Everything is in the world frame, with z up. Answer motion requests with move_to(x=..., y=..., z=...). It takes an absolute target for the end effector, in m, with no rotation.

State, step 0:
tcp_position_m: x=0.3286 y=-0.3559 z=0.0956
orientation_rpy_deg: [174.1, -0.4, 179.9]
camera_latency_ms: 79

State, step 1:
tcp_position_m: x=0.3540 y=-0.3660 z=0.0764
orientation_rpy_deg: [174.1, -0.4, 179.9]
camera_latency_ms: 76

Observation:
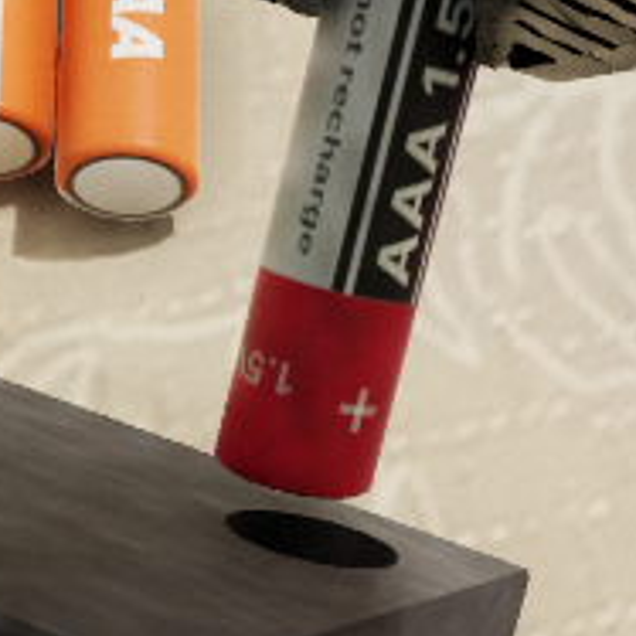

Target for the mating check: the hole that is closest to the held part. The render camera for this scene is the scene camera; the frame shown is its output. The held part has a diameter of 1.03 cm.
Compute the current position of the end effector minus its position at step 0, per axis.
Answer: x=0.0254 y=-0.0101 z=-0.0192
